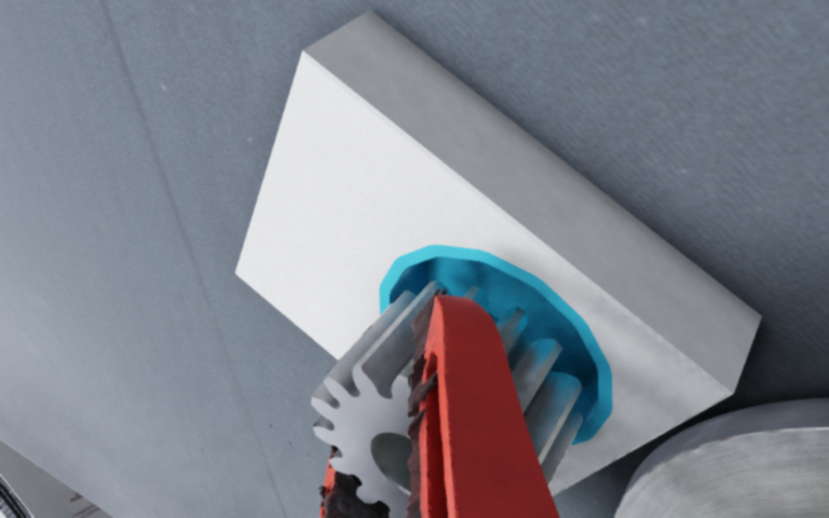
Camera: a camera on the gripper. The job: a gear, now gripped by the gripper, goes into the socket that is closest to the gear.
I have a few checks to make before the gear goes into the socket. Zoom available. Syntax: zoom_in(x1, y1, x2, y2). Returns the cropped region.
zoom_in(330, 168, 680, 518)
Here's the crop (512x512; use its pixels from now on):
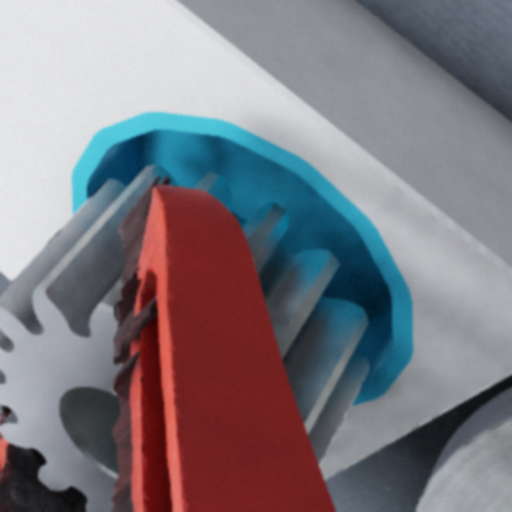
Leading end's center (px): [216, 298]
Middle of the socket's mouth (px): [228, 271]
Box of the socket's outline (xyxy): [87, 130, 392, 398]
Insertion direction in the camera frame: [0.53, -0.56, 0.63]
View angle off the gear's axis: 51°
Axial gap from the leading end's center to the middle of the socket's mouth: 3.2 mm
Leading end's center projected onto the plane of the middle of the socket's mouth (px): [228, 282]
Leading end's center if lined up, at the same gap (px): [217, 287]

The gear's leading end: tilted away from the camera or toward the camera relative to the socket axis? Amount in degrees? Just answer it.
Away, 3°

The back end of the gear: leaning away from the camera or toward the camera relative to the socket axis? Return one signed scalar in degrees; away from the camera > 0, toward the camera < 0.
-3

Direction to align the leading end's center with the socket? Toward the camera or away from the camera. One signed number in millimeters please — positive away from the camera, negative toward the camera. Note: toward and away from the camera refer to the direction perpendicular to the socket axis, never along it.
-1.9

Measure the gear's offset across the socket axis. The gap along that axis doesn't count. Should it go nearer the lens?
Yes
